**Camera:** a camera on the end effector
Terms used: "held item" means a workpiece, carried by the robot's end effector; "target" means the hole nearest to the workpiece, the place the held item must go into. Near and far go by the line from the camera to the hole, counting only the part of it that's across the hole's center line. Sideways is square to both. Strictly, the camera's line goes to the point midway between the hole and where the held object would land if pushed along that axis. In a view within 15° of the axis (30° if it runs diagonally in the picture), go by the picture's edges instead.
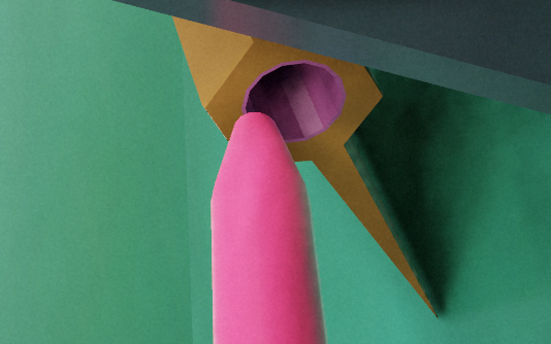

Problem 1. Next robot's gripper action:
Swing the workpiece's tail end 8.7° to the right and 9.4° away from the viewer, pivoting on its leading end. Move the workpiece 4.3 mm to the right and 2.9 mm away from the viewer. Then slide it straight in.

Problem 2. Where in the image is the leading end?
[255, 130]

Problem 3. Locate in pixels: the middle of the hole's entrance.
[293, 102]

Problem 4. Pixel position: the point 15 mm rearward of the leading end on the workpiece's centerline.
[262, 226]

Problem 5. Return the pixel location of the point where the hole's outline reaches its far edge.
[307, 136]

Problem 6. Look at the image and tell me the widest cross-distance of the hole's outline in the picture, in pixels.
98

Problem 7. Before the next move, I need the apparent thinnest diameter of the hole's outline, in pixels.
74

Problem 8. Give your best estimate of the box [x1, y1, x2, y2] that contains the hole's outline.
[246, 63, 341, 139]

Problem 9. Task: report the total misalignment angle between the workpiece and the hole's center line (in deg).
12.8
